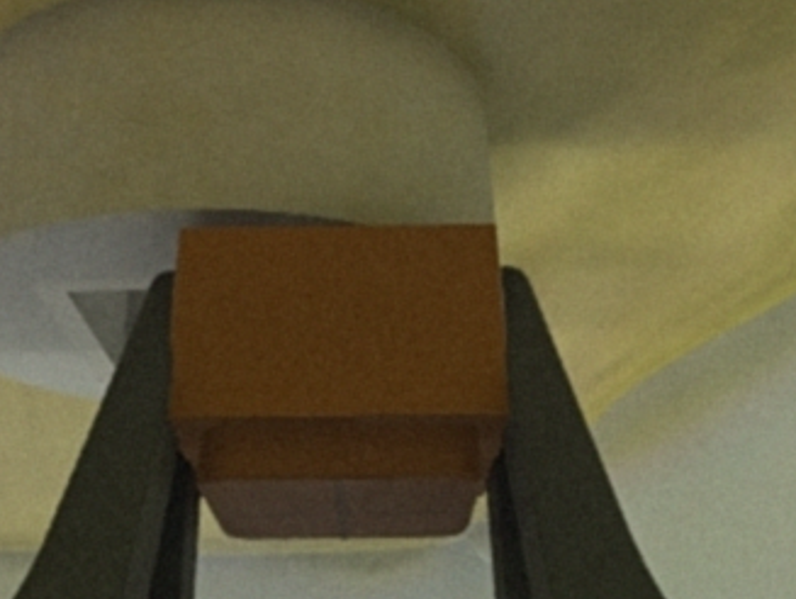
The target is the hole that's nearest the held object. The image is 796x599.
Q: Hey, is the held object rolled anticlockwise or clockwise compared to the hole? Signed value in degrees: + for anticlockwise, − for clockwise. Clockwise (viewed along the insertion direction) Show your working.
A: Across its leading end, its midline runs from [200, 291] to [484, 287]
Matched to the hole, that would run from [199, 290] to [484, 287]
So it's rolled about 0°
Final answer: 0
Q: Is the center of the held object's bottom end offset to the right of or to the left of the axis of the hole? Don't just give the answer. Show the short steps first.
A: Leading end at [342, 289], hole at [221, 333]
Gap along the axis ≈ 2.7 mm
Pushed straight in, it lands at [341, 266]
Its miss has a component of 119.1 px to the right
Scale that way ≈ 8.26 px/mm
Offset = 119.1 / 8.26 = 14.4 mm
Final answer: right
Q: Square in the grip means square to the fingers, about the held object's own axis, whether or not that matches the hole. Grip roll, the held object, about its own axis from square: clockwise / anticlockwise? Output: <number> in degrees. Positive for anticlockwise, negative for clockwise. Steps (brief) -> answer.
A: Across its leading end, its midline runs from [200, 291] to [484, 287]
Square in the fingers, that would run from [199, 290] to [484, 287]
So it's rolled about 1° anticlockwise
Final answer: 1
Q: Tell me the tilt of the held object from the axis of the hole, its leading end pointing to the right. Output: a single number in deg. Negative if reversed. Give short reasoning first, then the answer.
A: Leading end at [342, 289]
20 mm back along its center line: [342, 470]
If it were straight, that would be at [346, 471]
The difference has a component of 4.3 px to the left
At about 9.71 px/mm, that's 4.3 / 9.71 = 0.4 mm
Its rear end leans asin(0.4 / 20) = 1° that way, so its leading end points to the right
Final answer: 1
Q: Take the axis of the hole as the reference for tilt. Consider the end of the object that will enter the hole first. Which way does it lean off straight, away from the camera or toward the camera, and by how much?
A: Away from the camera, 2°
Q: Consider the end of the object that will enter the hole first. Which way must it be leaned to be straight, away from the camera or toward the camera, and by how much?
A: Toward the camera, 2°
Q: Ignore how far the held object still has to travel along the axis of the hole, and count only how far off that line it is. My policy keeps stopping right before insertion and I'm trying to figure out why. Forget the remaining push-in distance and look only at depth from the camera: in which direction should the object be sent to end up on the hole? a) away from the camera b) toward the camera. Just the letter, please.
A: a
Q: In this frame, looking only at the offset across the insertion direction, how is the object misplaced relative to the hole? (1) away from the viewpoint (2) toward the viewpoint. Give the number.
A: 2
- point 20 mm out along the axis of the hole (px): [216, 492]
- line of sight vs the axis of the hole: 71°
